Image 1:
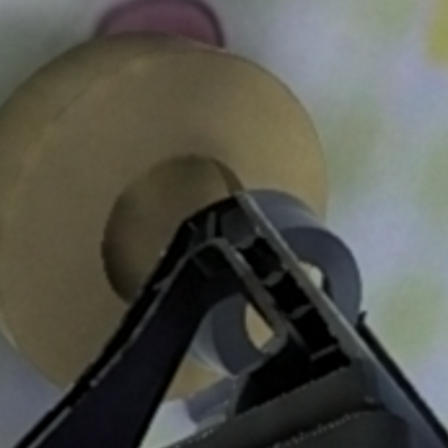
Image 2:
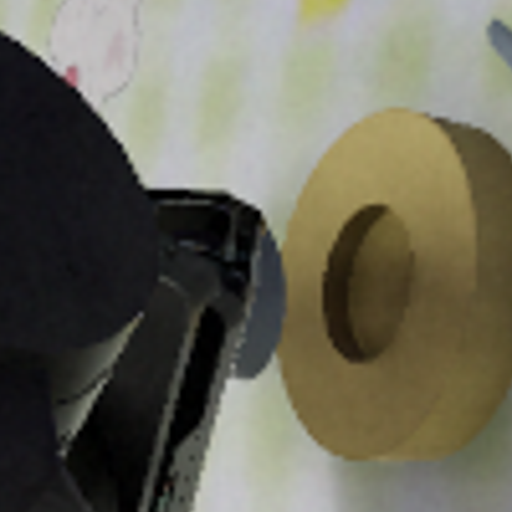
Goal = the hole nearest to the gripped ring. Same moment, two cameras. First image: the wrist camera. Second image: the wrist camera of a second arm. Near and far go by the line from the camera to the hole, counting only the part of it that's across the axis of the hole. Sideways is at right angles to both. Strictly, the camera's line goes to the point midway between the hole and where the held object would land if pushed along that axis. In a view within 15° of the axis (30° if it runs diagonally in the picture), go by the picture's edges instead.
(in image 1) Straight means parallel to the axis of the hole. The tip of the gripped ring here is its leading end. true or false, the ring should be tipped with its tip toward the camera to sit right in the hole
true
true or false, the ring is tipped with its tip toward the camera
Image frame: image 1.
false
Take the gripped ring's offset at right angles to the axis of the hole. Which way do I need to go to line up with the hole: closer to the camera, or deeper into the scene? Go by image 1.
Deeper into the scene.
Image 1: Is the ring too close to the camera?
Yes.
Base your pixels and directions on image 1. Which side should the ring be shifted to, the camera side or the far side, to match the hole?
The far side, 7.1 mm.
